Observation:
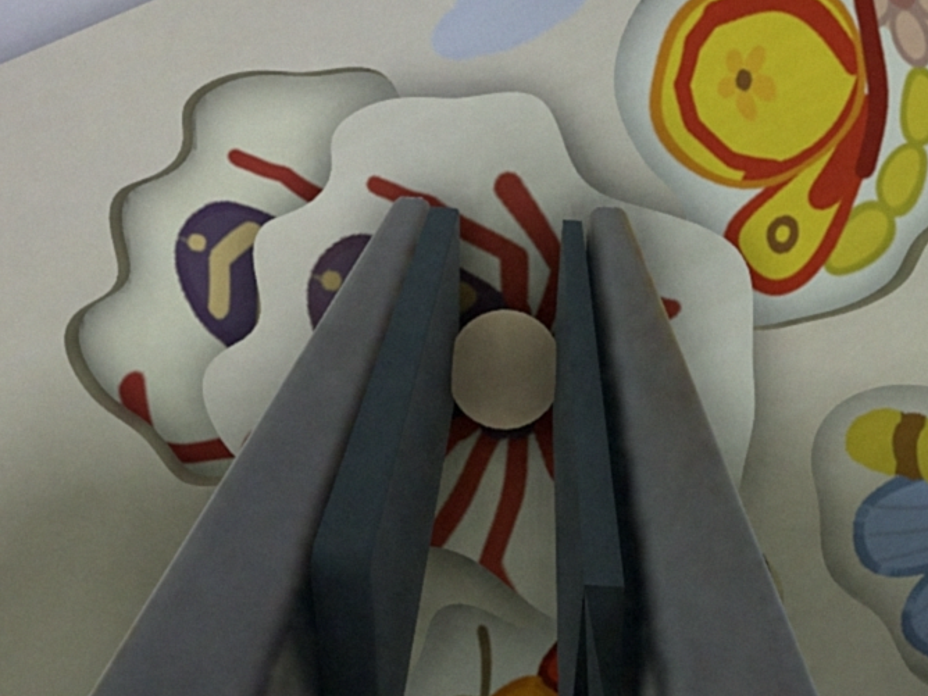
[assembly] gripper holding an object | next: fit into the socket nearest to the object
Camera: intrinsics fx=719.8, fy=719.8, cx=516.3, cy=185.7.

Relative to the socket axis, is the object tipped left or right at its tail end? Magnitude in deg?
left, 4 degrees

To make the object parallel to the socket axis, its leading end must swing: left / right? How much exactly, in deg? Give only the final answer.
left, 4 degrees

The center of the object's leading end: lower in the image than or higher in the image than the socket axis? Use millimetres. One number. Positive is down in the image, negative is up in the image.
4.7

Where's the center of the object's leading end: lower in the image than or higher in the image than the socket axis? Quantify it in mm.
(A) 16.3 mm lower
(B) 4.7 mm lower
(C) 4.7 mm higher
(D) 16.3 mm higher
B

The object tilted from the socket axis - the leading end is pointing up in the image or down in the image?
down

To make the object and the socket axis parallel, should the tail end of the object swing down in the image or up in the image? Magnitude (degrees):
down, 6 degrees
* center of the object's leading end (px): [485, 350]
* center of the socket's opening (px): [332, 305]
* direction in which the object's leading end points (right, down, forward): [0.00, 0.14, 0.99]
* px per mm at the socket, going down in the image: 7.6

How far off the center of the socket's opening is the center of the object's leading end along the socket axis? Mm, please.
Unclear when looking along the axis: probably 2 to 13 mm. A side view would help.
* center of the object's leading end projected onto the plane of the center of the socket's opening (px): [484, 339]
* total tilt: 7 degrees
